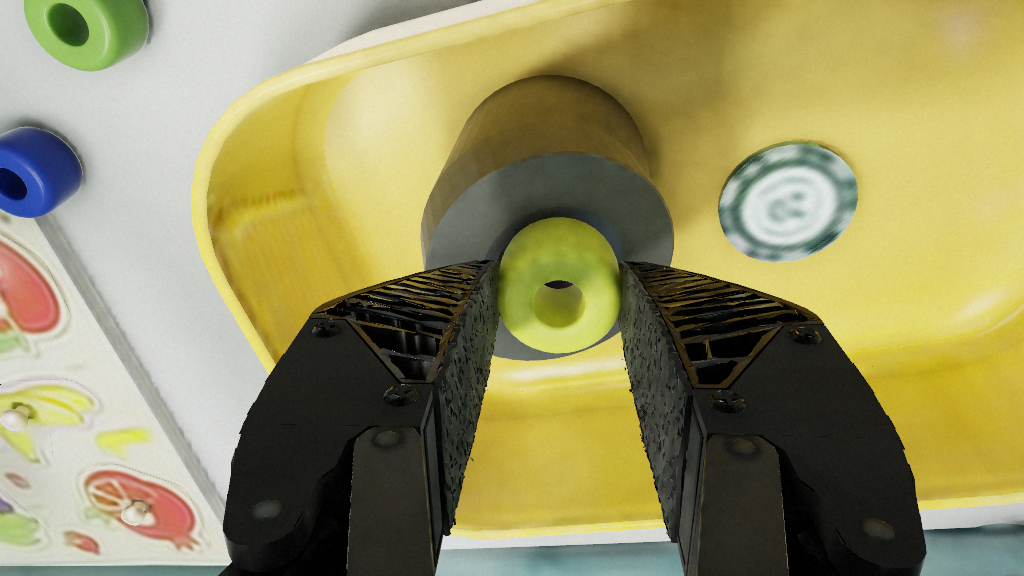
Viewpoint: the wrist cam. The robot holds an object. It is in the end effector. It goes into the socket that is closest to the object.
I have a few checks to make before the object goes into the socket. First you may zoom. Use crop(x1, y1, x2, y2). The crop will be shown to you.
crop(460, 120, 700, 360)
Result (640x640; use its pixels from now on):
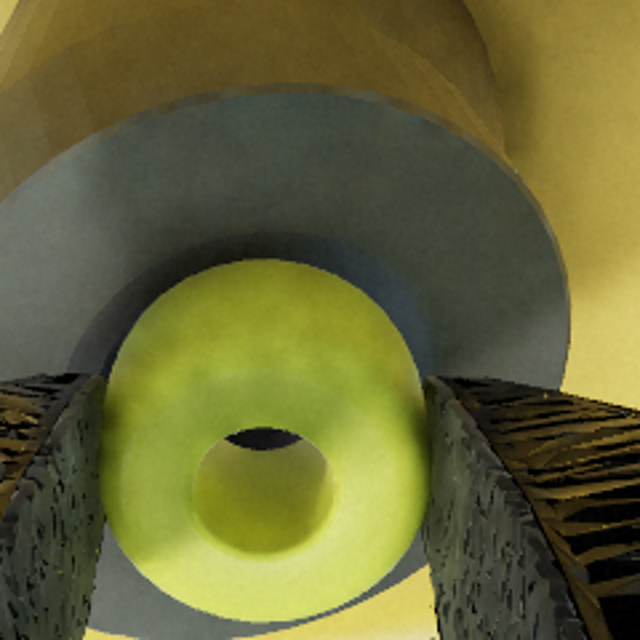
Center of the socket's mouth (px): [247, 397]
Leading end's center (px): [263, 391]
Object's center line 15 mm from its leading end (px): [263, 469]
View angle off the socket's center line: 38°
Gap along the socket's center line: 8.2 mm
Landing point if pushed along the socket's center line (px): [243, 341]
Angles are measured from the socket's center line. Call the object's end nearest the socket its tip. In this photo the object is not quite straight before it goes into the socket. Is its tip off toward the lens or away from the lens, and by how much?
Away from the lens, 14°
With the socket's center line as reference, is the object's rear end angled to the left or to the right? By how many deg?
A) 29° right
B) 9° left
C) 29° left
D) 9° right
B
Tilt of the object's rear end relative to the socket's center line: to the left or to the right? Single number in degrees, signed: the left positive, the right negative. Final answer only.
9
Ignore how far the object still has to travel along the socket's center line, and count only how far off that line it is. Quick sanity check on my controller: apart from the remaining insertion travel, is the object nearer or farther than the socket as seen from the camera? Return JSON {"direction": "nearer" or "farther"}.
{"direction": "nearer"}
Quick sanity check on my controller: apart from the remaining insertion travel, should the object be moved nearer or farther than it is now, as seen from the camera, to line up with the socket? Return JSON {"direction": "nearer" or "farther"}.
{"direction": "farther"}
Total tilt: 17°
